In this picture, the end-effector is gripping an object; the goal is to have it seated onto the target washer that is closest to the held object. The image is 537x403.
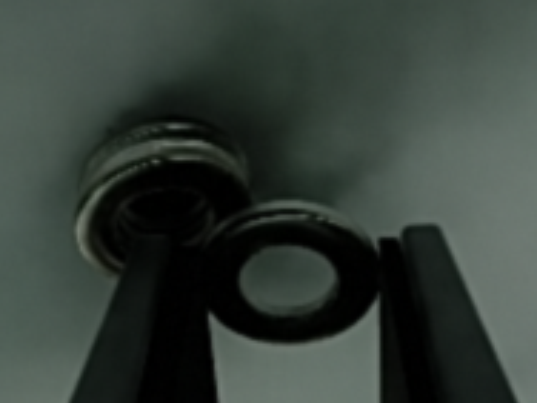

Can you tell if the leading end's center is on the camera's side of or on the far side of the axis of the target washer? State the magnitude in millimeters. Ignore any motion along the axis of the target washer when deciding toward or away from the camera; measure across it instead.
far side, 5.9 mm
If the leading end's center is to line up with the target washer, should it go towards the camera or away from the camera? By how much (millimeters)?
towards, 5.9 mm
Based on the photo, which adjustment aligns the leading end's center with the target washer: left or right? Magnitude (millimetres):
left, 11.5 mm
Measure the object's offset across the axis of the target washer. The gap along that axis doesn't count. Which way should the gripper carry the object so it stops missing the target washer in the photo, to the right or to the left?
It should carry it to the left.
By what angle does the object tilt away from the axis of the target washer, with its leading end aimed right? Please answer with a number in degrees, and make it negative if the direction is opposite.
12
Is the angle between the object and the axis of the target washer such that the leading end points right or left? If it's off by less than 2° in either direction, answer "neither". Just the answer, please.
right
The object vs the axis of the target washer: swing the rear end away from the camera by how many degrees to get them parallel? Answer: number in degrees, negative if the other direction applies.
8
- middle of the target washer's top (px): [166, 227]
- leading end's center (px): [287, 271]
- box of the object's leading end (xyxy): [197, 199, 379, 334]
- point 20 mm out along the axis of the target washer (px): [195, 379]
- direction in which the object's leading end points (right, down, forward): [0.06, -0.59, 0.81]
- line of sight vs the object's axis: 42°
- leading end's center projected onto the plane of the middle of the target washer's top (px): [275, 236]
